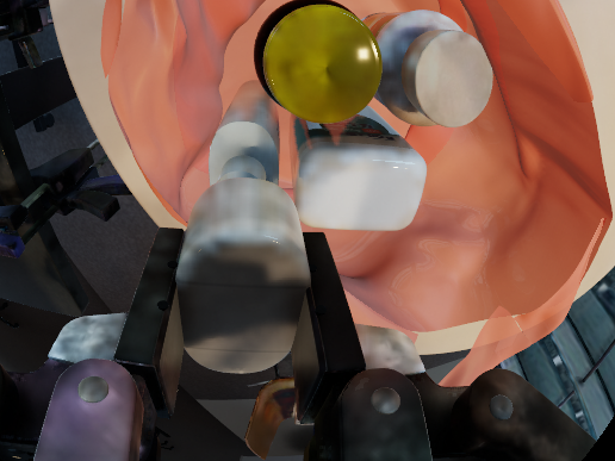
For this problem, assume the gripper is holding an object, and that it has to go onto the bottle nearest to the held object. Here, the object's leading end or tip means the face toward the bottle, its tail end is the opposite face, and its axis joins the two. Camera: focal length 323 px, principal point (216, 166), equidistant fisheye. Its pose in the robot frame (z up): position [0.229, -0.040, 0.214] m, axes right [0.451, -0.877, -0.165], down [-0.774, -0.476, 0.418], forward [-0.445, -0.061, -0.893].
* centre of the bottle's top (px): (239, 193)
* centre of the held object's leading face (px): (241, 258)
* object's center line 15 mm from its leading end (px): (240, 302)
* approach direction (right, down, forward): [0.16, -0.42, 0.89]
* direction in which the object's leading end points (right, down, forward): [0.07, -0.40, 0.91]
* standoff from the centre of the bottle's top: 38.8 mm
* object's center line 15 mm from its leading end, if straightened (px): (234, 302)
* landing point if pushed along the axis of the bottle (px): (252, 186)

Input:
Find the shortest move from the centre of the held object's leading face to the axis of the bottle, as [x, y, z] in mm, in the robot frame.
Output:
[-5.1, 2.5, 0.0]

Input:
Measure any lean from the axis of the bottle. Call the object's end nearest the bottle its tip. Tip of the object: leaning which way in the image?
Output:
Left

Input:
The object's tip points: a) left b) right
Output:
a

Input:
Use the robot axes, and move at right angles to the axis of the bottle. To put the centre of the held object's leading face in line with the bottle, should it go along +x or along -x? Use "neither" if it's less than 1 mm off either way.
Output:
-x

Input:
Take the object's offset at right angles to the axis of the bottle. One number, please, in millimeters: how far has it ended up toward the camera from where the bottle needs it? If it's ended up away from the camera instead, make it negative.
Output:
+3.9 mm

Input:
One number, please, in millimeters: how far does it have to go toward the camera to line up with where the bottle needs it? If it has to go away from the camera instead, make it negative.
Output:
-3.9 mm

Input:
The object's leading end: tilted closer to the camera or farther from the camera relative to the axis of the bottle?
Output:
farther

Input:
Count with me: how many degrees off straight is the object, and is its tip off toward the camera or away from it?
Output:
2.2 degrees, away from the camera.

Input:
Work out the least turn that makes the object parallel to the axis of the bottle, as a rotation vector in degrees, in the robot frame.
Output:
[-4, -4, 0]
